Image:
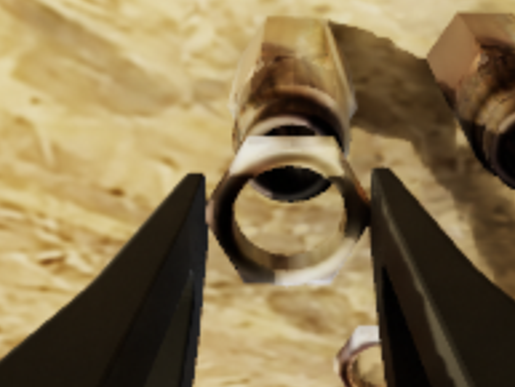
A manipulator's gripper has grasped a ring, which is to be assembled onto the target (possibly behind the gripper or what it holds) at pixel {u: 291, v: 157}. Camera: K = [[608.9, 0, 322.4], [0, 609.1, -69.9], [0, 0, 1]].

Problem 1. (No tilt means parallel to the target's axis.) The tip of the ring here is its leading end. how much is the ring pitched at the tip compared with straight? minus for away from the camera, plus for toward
-5°

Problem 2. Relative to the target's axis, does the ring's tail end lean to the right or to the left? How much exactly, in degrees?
right, 1 degree

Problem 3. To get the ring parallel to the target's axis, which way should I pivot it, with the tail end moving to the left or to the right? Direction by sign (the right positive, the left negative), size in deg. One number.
-1

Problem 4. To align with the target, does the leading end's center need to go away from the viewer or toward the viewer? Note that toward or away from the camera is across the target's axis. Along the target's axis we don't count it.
away

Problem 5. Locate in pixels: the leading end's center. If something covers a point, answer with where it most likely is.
(289, 204)

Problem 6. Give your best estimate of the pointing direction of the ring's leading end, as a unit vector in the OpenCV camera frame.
[-0.05, -0.14, 0.99]

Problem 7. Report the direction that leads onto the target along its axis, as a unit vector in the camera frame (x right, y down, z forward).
[-0.04, -0.23, 0.97]

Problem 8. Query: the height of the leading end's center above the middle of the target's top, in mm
16.4 mm

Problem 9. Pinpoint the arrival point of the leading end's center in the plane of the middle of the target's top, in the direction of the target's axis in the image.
(290, 149)

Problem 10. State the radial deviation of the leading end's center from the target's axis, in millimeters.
1.6 mm
